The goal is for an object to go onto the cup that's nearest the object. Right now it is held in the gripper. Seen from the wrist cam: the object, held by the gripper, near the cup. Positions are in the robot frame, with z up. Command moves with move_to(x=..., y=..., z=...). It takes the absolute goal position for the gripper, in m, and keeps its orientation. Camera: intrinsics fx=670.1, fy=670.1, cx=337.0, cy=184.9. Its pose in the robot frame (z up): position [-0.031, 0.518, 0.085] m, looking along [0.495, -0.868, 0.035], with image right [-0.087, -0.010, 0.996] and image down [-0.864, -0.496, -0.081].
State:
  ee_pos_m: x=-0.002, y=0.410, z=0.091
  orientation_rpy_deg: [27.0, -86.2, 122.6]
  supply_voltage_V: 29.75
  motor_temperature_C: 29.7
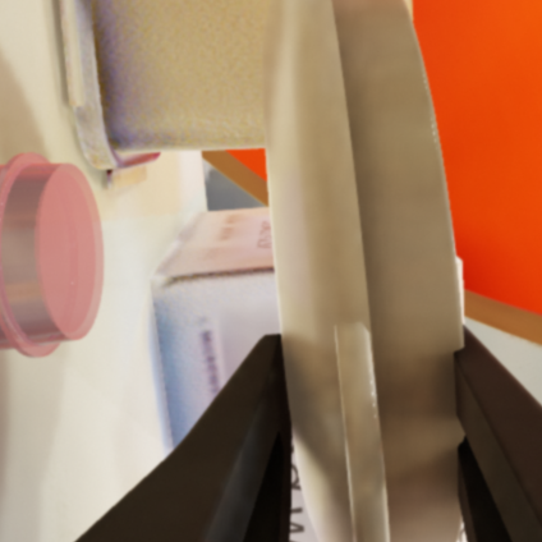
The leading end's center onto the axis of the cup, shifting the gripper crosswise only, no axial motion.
move_to(x=0.004, y=0.412, z=0.091)
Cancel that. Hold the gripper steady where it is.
move_to(x=-0.002, y=0.410, z=0.091)
